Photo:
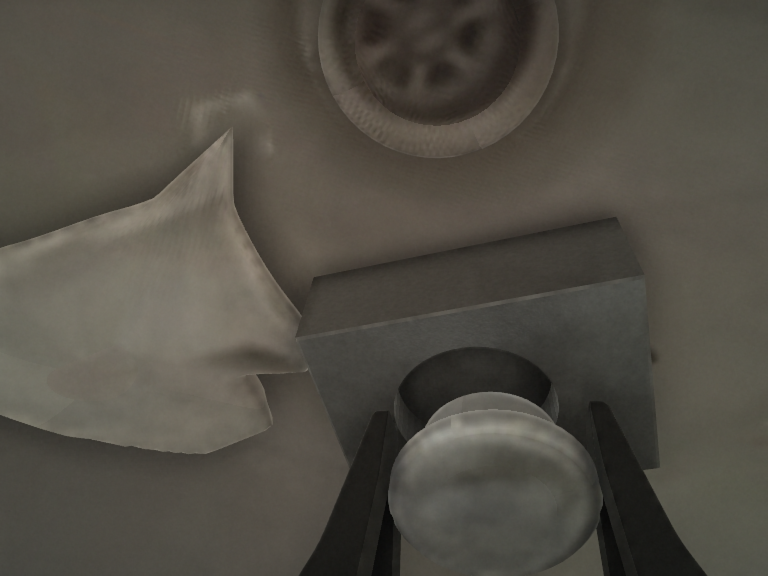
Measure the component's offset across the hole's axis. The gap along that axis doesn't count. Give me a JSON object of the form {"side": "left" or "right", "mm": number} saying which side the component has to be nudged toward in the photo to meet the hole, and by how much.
{"side": "left", "mm": 3}
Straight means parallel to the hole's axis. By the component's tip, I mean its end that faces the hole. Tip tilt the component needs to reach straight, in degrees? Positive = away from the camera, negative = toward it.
-4°
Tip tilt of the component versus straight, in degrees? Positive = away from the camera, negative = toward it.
+4°
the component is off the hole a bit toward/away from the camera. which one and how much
away, 2 mm
